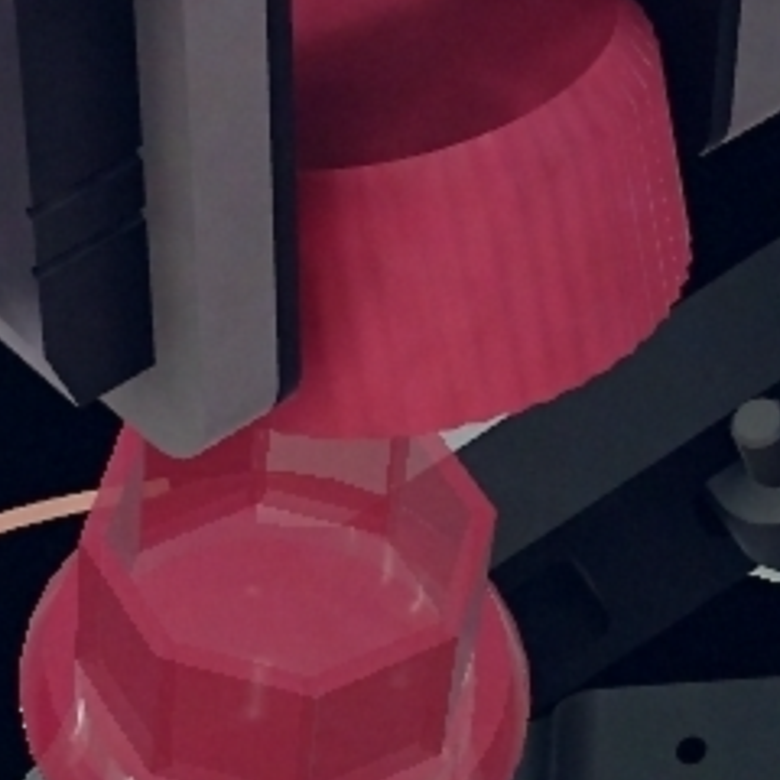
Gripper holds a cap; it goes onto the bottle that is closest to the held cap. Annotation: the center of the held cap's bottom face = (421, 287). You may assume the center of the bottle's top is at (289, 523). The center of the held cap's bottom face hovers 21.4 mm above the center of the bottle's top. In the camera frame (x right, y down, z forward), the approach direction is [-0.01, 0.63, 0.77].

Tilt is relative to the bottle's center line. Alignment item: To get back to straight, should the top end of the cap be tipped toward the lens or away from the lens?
The top end should be tipped 17° toward the lens.

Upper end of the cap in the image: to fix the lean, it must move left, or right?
right

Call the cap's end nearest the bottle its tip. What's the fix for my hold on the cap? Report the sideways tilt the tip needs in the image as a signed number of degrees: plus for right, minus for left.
-15°

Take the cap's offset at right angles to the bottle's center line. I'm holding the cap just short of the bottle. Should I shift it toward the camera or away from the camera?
I should shift it toward the camera.

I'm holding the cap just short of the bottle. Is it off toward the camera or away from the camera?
It's off away from the camera.
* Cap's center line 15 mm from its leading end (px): (375, 56)
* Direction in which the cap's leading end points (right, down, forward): [0.21, 0.83, 0.52]
